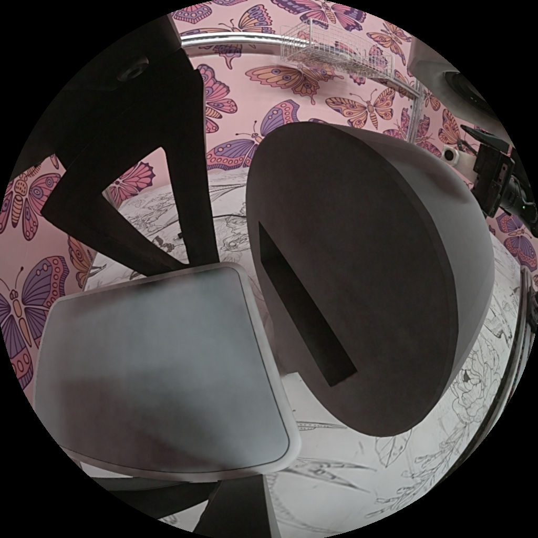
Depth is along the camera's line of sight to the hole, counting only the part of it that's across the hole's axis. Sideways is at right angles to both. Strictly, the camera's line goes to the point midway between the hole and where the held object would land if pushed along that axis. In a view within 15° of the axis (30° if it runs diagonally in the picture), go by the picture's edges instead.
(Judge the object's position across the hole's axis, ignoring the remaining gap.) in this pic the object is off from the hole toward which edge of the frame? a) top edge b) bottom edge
b

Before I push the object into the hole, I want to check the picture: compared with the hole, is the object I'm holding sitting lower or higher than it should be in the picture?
lower

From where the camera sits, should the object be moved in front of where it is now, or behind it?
behind

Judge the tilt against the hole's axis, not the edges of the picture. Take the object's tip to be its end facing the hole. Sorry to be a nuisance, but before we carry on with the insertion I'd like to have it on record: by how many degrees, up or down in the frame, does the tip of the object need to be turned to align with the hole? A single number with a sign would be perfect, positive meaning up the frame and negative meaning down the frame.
+7°

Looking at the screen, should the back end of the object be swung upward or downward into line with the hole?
downward

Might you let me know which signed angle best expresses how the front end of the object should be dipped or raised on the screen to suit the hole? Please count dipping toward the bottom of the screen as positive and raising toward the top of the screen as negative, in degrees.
-7°
